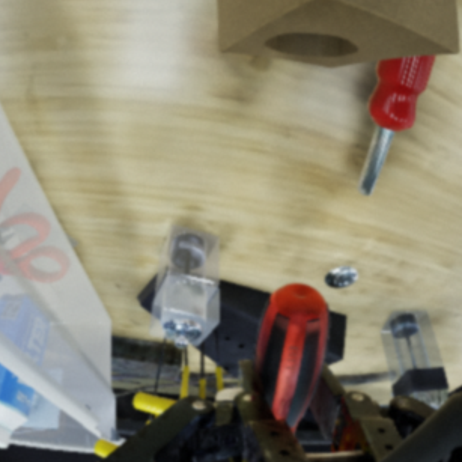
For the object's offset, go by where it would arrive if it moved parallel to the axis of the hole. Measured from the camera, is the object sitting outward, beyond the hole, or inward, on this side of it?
Inward
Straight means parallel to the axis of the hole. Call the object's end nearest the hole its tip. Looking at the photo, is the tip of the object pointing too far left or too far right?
It's pointing too far right.
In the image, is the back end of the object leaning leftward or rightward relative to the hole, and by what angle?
Leftward, 2°
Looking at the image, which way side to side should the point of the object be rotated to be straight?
Left
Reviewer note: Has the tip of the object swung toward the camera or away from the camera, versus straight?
The tip has swung 8° toward the camera.
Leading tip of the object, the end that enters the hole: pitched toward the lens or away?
Toward the lens
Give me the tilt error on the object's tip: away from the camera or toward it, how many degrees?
Toward the camera, 8°
